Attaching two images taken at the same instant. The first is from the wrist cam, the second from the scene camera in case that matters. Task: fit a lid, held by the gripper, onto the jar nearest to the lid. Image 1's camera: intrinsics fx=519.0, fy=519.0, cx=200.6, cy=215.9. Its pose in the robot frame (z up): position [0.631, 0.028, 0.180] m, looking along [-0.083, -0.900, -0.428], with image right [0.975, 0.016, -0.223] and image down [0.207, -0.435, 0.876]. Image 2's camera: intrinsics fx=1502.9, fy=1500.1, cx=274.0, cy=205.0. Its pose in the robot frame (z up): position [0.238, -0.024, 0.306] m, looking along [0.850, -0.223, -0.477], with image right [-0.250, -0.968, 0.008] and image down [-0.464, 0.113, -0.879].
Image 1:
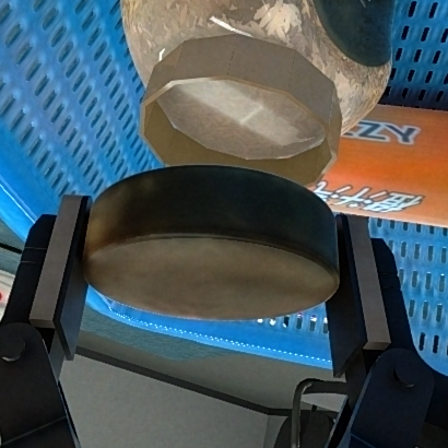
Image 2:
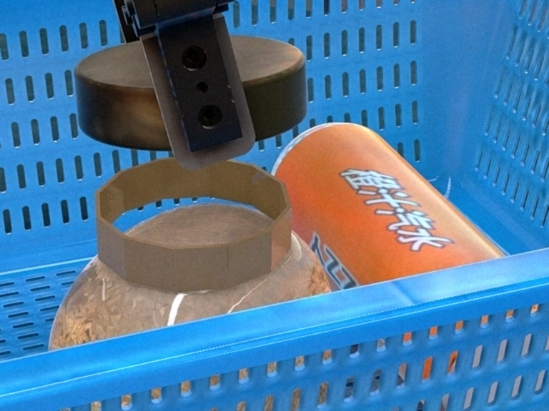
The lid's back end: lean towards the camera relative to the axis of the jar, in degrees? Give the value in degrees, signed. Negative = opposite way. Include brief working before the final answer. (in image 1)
Leading end at [212, 226]
10 mm back along its center line: [210, 260]
If it were straight, that would be at [204, 260]
The difference has a component of 0.3 px towards the camera
At about 1.34 px/mm, that's 0.3 / 1.34 = 0.2 mm
Its back end leans asin(0.2 / 10) = 1° that way, so its leading end points away from the camera
So: 1
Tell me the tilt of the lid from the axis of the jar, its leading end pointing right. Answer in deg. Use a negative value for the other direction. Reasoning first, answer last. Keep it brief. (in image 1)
Leading end at [212, 226]
10 mm back along its center line: [210, 260]
If it were straight, that would be at [204, 260]
The difference has a component of 6.3 px right
At about 3.78 px/mm, that's 6.3 / 3.78 = 1.7 mm
Its back end leans asin(1.7 / 10) = 10° that way, so its leading end points left
So: -10
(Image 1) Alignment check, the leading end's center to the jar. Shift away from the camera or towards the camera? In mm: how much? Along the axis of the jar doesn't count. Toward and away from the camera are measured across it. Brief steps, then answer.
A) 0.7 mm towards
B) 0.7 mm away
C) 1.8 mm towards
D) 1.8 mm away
Image 1: leading end at [212, 226], jar at [233, 145]
Image 2: leading end at [193, 118], jar at [192, 199]
Let g be the gap along the axis, d the offset away from image 1's camera, and s the offset to the right in image 1
s ≈ -0.6 mm
In image 1 it looks 22.7 mm out along the axis: 0.83 g + 0.56 d = 22.7
In image 2 it looks 0.8 mm across the axis (right is positive): 0.99 d - 0.13 s = 0.8
Solving: g = 26.9 mm, d = 0.7 mm
So: A
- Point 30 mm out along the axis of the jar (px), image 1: [212, 236]
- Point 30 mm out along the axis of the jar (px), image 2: [190, 107]
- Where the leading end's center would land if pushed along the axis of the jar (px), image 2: [195, 200]
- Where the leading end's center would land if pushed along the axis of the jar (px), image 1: [231, 146]
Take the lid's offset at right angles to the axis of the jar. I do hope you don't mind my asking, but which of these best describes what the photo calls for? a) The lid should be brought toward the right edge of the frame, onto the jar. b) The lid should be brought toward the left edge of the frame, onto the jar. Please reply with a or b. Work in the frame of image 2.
b
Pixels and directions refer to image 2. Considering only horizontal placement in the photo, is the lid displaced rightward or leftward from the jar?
It's displaced rightward.
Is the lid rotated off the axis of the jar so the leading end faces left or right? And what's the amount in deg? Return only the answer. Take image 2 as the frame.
Right, 2°
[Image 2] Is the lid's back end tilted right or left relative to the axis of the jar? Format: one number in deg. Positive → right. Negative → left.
-2
